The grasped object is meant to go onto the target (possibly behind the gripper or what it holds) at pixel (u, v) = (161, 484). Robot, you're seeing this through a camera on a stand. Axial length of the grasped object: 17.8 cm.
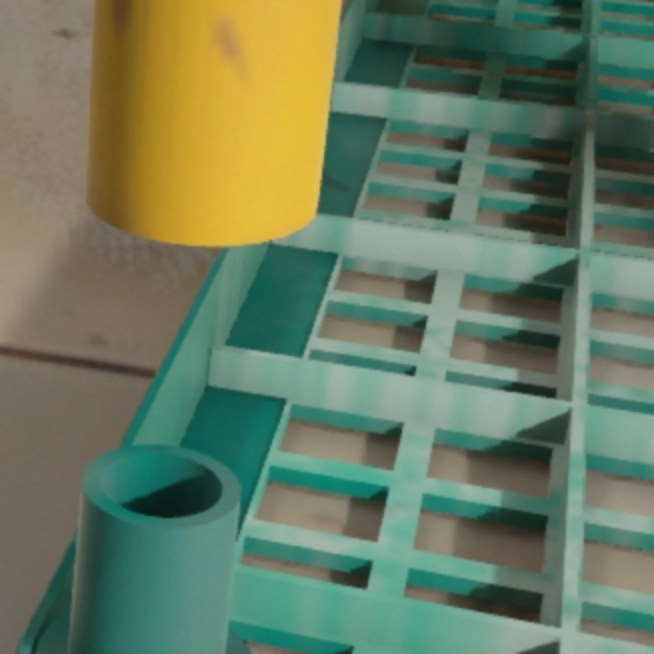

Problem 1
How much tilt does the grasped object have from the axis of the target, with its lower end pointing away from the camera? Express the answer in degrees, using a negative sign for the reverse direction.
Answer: 1

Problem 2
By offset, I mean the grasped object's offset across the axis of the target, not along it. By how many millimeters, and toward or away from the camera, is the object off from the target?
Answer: 7.1 mm toward the camera.

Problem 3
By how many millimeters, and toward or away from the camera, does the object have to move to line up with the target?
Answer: 7.1 mm away from the camera.

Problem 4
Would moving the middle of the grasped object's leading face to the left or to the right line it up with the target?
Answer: Left

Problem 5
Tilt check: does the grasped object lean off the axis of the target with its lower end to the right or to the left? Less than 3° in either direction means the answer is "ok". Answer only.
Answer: ok
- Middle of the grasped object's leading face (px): x=200, y=198
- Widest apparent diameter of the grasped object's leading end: 233 px
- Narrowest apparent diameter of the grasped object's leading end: 90 px
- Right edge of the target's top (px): x=242, y=492
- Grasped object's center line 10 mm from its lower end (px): x=209, y=84
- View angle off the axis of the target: 58°
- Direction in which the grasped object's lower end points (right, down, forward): [0.00, 0.86, 0.51]

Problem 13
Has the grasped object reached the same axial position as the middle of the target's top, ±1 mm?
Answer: No
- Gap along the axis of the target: 33.0 mm
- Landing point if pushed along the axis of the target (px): x=169, y=524
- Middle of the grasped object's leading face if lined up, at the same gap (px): x=190, y=167
